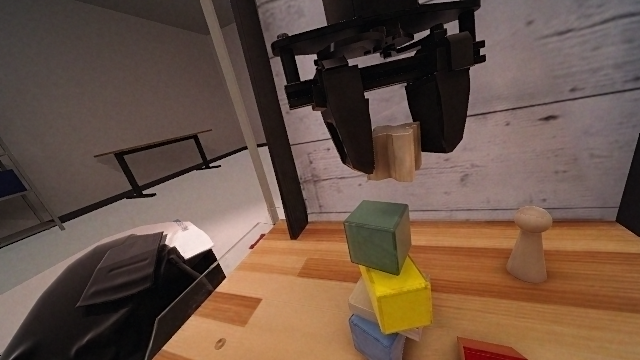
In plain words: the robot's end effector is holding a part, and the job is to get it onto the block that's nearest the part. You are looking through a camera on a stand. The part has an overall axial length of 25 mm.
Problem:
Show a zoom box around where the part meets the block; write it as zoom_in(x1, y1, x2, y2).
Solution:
zoom_in(310, 100, 470, 260)
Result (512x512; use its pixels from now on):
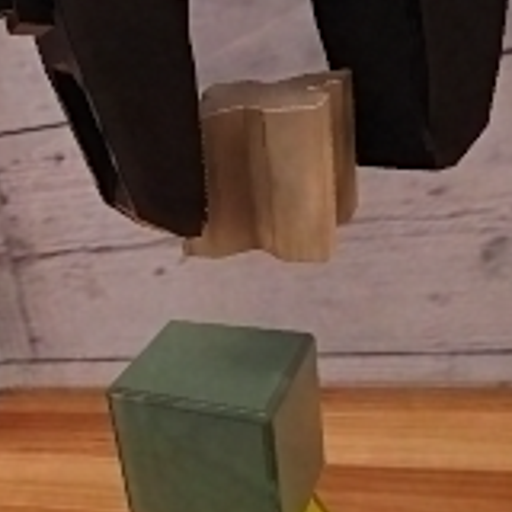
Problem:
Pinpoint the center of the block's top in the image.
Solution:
(210, 358)
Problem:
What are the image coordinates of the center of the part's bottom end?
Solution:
(271, 231)
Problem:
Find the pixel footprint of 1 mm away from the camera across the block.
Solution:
2.8
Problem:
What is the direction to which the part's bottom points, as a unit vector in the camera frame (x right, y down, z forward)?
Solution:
[0.22, 0.91, 0.36]
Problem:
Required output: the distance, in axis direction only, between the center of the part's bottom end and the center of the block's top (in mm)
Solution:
19
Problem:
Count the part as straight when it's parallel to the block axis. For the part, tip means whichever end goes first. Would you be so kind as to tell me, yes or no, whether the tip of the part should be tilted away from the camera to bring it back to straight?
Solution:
No
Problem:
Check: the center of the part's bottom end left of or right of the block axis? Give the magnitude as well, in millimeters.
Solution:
13 mm right
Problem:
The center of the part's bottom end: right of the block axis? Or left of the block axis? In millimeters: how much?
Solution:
13 mm right
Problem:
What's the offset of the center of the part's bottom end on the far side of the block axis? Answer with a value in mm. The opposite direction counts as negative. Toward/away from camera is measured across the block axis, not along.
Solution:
10
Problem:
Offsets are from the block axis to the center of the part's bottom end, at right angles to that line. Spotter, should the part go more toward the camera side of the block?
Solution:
Yes
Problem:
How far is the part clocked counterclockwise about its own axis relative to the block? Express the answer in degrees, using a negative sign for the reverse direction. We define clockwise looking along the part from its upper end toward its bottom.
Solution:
0
